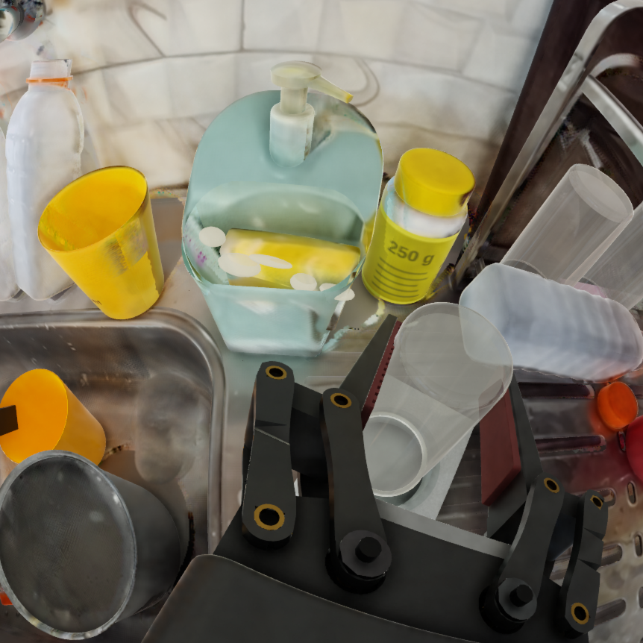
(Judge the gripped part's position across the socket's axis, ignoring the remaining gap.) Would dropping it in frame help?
Yes

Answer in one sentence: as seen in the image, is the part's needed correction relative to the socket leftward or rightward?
Its needed correction is rightward.

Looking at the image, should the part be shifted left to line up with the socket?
No

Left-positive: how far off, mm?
3.5 mm

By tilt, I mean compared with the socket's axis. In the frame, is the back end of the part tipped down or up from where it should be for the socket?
up
